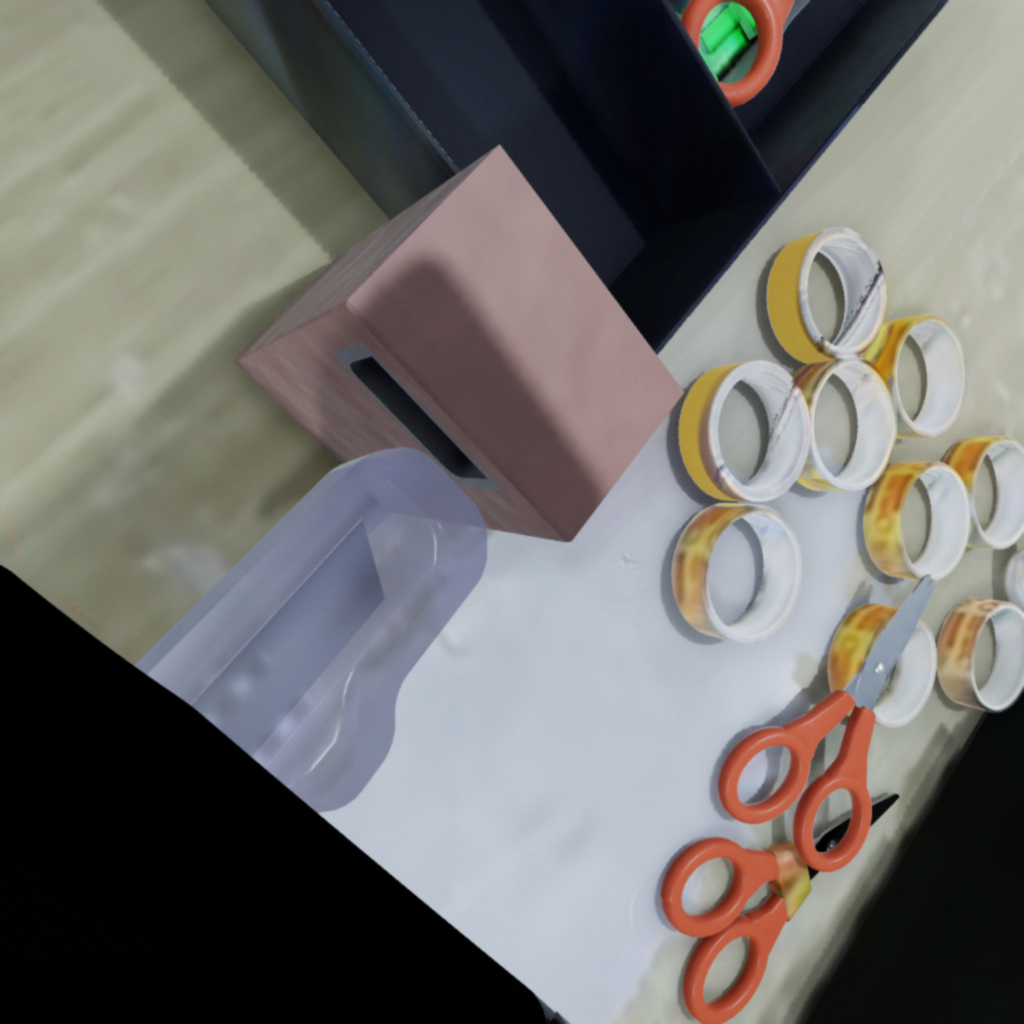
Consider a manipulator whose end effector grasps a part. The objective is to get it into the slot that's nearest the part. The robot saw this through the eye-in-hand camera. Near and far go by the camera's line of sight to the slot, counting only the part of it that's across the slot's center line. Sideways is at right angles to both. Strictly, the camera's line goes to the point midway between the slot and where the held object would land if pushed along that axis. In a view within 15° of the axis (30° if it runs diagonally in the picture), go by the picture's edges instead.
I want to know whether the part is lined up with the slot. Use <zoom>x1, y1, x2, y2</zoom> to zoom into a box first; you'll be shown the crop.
<zoom>310, 130, 940, 760</zoom>
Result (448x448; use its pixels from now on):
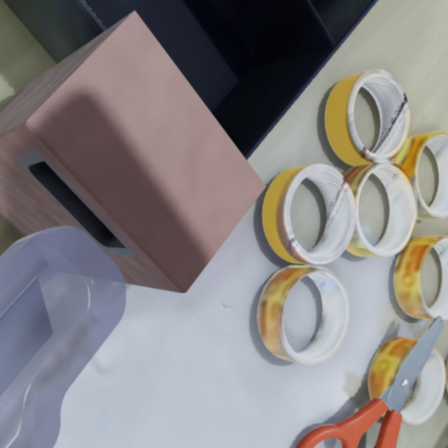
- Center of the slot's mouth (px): [75, 207]
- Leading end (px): [91, 255]
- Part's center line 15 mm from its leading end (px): [41, 313]
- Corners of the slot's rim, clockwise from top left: [25, 166], [44, 161], [126, 248], [102, 246]
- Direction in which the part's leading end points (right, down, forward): [0.53, -0.68, 0.50]
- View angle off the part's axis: 62 degrees
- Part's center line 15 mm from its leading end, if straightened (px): [39, 317]
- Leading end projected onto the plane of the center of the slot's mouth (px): [113, 229]
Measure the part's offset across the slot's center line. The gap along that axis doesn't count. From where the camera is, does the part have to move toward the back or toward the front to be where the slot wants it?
back
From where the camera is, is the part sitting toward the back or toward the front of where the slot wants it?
front
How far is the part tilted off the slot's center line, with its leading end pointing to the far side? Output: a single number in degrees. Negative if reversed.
+13
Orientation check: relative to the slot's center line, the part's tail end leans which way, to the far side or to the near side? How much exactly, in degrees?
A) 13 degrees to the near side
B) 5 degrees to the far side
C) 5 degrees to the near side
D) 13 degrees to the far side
A
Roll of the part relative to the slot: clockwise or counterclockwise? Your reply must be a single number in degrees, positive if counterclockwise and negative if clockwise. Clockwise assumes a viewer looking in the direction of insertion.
+1
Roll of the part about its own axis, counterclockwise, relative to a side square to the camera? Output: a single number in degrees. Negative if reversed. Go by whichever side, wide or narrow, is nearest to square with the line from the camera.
-19
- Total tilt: 13 degrees
